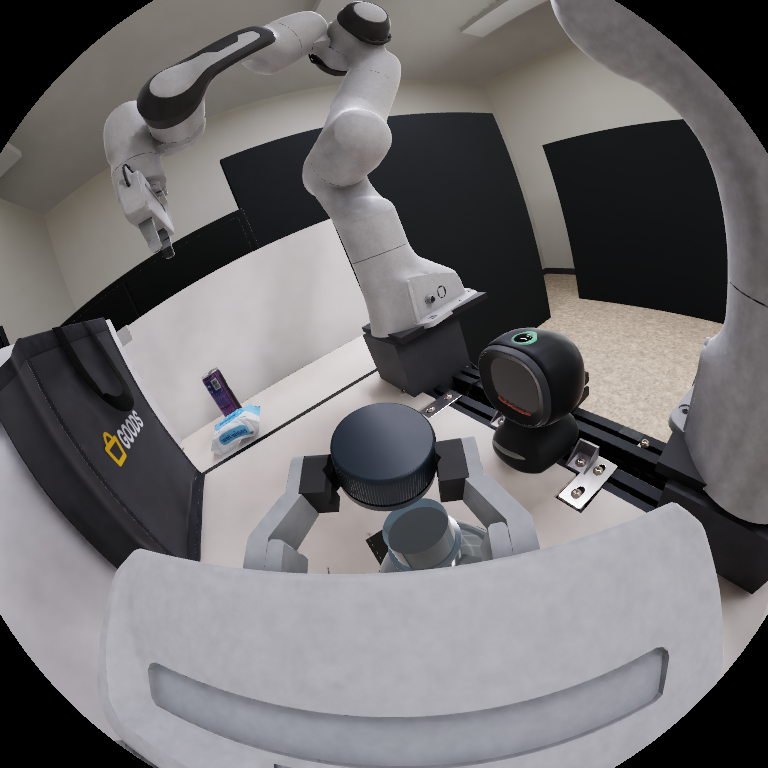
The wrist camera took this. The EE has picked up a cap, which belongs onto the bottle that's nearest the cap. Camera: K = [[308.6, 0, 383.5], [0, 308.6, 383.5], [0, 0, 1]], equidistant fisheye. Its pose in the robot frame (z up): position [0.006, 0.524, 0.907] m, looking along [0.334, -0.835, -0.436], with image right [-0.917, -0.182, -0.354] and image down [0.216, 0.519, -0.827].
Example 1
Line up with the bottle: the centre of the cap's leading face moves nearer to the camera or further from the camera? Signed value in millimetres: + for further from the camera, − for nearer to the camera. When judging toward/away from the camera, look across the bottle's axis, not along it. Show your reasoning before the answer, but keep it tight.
Leading end at (386, 468), bottle at (414, 524)
Gap along the axis ≈ 38.6 mm
Pushed straight on, it lands at (414, 521)
Its miss has a component of 2.6 px further from the camera
Scale that way ≈ 1.6 px/mm
Offset = 2.6 / 1.6 = 1.6 mm
Answer: -1.6
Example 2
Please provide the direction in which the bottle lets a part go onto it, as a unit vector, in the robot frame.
[0.00, 0.00, -1.00]
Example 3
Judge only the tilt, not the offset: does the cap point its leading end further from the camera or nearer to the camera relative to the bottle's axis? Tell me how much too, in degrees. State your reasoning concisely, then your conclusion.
Leading end at (386, 468)
10 mm back along its center line: (384, 453)
If it were straight, that would be at (377, 450)
The difference has a component of 4.1 px nearer to the camera
At about 1.59 px/mm, that's 4.1 / 1.59 = 2.6 mm
Its back end leans asin(2.6 / 10) = 15° that way, so its leading end points further from the camera
Answer: Further, 15°
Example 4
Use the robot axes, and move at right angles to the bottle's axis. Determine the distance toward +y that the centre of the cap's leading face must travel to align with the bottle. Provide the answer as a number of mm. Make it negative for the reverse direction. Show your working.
Move to the right ≈ -0.9 mm, along [-0.87, -0.49, 0.00]
Move further from the camera ≈ -1.6 mm, along [0.49, -0.87, 0.00]
y: -0.9 × -0.49 + -1.6 × -0.87 = 1.8 mm
Answer: +1.8
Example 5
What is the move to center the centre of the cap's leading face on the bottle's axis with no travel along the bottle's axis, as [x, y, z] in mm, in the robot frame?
[0.0, 1.8, 0.0]
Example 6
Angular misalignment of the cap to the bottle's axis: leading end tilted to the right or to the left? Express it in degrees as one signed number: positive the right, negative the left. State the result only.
-11
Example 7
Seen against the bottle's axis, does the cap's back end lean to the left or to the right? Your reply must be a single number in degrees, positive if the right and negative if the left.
+11
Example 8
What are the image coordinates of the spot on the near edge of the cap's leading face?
(404, 507)
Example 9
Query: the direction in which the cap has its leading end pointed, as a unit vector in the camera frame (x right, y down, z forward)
[0.09, 0.78, 0.62]
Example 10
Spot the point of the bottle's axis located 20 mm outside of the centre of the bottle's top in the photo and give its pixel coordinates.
(401, 499)
